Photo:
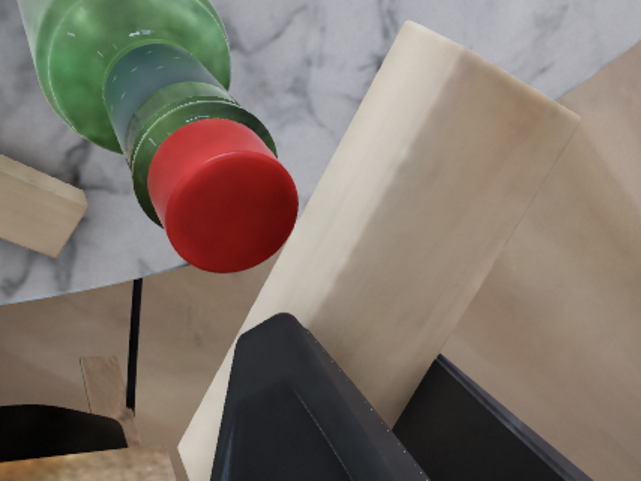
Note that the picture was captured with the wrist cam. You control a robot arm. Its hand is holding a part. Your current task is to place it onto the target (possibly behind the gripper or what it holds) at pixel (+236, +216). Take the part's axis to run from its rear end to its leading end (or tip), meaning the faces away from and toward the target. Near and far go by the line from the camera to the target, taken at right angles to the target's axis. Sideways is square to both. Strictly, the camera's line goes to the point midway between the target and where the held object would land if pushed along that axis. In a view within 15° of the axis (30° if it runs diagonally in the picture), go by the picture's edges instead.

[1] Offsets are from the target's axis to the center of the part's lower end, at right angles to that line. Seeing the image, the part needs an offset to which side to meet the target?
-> The left

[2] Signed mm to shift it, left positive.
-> 9.4 mm

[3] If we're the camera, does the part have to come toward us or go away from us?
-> toward us
